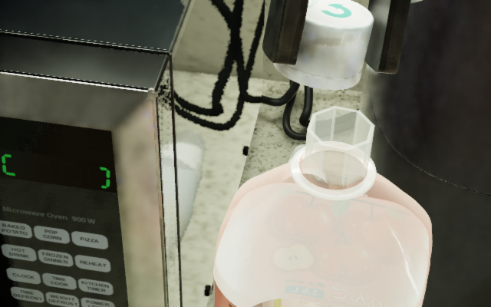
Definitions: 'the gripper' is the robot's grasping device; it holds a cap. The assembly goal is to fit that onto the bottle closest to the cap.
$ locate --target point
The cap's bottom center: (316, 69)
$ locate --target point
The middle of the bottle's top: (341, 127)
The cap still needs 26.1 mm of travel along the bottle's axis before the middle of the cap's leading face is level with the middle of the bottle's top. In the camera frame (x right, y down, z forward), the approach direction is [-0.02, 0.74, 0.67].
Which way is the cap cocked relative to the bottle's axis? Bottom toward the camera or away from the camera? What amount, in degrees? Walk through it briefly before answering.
If it were straight, the cap would be seen about 53° from end-on
It's seen about 65° from end-on
Its back end leans 65 - 53 = 12° away from the camera, so its bottom points toward the camera
Answer: toward, 12°
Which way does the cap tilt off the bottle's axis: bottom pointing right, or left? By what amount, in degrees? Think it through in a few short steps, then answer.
Bottom at (316, 69)
20 mm back along its center line: (329, 17)
If it were straight, that would be at (320, 21)
The difference has a component of 7.4 px right
At about 2.97 px/mm, that's 7.4 / 2.97 = 2.5 mm
Its back end leans asin(2.5 / 20) = 7° that way, so its bottom points left
Answer: left, 7°
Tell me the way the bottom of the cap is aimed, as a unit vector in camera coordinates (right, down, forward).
[-0.17, 0.84, 0.52]
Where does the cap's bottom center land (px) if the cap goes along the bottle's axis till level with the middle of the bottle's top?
(311, 126)
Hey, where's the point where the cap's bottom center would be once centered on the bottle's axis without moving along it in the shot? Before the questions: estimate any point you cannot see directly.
(348, 70)
